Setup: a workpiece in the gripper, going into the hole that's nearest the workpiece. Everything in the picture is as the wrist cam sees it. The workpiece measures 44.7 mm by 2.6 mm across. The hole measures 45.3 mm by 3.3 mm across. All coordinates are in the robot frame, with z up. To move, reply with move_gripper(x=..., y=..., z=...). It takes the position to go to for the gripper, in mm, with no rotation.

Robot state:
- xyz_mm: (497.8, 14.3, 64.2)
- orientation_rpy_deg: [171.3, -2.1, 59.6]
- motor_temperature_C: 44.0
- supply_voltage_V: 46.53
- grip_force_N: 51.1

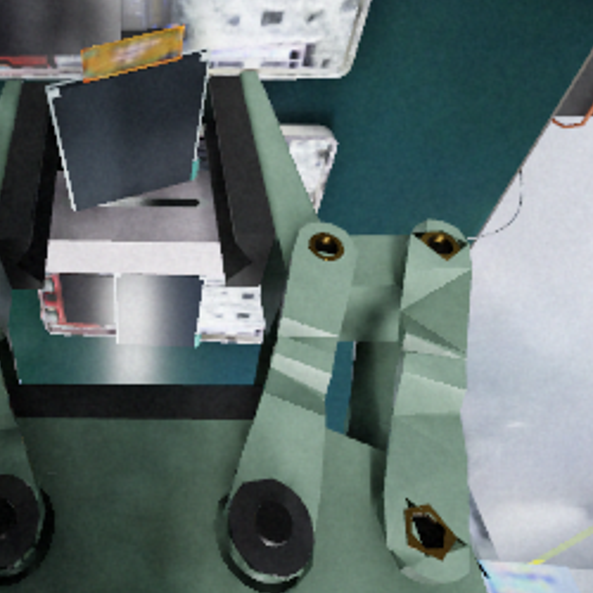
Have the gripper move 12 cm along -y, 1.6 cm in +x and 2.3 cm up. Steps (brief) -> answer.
Now at (497.8, 14.3, 64.2)
Move by (16.0, -120.0, 23.0)
x: 497.8 + 16.0 = 513.8
y: 14.3 - 120.0 = -105.7
z: 64.2 + 23.0 = 87.2
Answer: move_gripper(x=513.8, y=-105.7, z=87.2)
